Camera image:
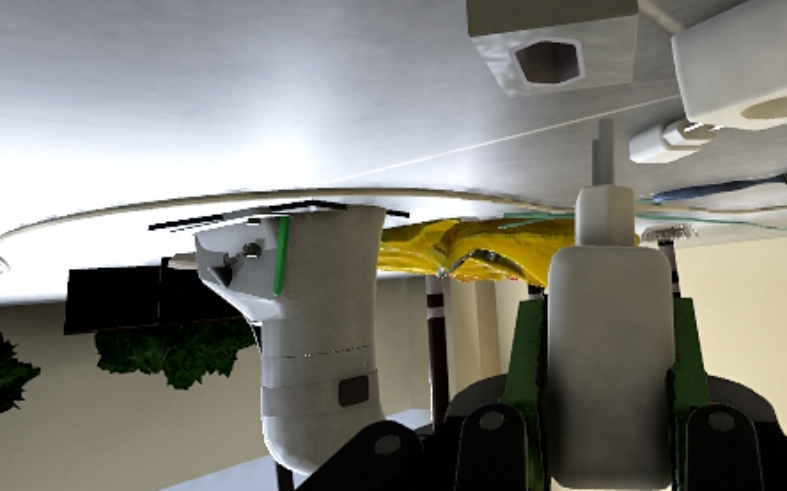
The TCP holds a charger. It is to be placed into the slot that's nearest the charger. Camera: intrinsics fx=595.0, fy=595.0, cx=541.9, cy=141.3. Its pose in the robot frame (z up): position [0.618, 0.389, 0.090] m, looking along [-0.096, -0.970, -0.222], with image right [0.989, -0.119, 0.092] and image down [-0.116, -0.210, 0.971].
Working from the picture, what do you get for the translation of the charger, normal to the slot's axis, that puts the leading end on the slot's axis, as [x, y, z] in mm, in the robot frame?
[-12.1, 0.4, 0.0]

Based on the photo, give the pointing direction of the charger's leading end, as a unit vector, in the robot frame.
[0.10, -0.07, -0.99]

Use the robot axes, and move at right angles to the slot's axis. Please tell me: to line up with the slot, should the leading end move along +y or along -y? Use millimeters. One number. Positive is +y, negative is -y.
+0.4

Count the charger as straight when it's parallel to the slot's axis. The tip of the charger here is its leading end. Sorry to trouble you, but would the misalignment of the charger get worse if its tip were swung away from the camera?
Yes

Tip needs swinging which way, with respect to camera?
Toward the camera.

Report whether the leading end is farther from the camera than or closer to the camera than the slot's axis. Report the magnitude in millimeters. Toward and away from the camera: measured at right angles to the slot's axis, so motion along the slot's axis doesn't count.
0.1 mm closer

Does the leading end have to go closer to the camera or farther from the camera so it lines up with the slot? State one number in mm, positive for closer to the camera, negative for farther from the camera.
-0.1
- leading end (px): (602, 131)
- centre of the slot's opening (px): (549, 64)
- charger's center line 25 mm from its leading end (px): (603, 226)
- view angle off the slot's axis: 70°
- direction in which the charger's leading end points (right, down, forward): [0.02, -0.96, 0.28]
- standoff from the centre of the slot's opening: 20.1 mm
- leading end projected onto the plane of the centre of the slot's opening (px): (593, 59)
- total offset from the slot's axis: 12.1 mm
